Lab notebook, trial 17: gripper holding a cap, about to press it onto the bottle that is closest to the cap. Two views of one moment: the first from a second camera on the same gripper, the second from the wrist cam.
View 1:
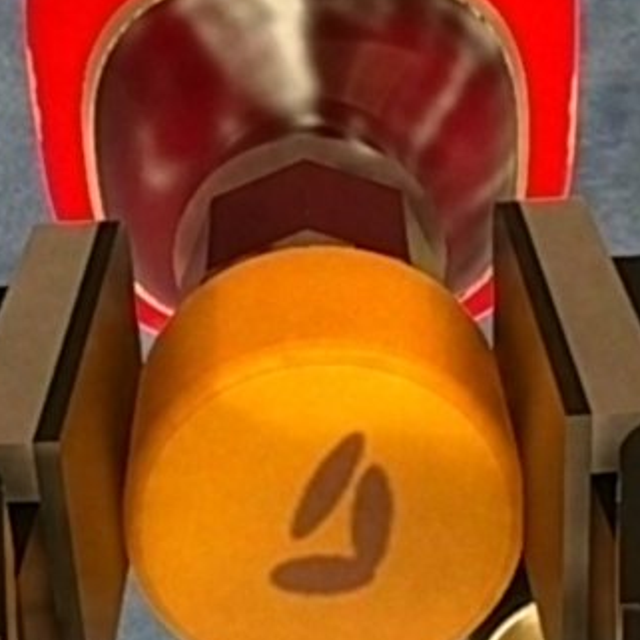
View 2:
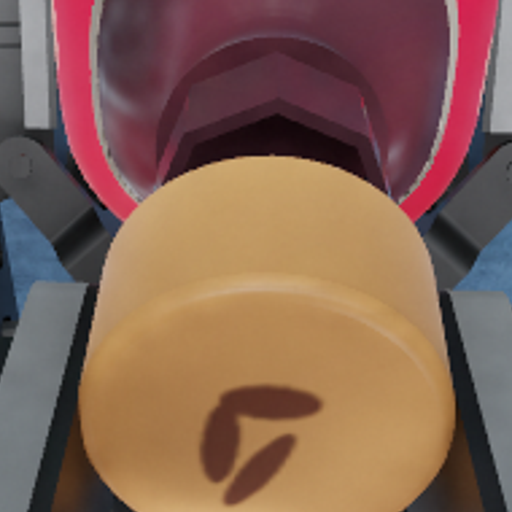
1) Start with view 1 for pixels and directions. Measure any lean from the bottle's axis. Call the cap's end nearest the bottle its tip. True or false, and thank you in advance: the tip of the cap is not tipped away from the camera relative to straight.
False

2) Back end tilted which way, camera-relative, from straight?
Toward the camera.

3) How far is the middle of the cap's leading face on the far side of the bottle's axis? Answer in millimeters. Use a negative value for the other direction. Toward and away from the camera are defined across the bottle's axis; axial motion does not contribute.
-2.1

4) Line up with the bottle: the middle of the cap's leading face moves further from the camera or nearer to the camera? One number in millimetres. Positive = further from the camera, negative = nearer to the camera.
2.1
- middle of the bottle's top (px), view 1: [313, 354]
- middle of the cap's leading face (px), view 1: [320, 414]
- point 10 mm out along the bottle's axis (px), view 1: [314, 417]
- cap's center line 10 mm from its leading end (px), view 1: [323, 476]
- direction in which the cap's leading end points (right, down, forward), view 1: [-0.04, -0.43, 0.90]
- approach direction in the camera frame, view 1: [-0.04, -0.51, 0.86]
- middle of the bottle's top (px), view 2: [271, 220]
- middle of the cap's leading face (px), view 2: [265, 302]
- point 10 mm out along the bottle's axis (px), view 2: [272, 268]
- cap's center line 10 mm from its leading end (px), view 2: [264, 373]
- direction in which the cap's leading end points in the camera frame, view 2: [0.07, -0.67, 0.74]
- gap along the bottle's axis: 12.7 mm
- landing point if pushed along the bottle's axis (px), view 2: [265, 238]
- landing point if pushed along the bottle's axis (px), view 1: [318, 334]
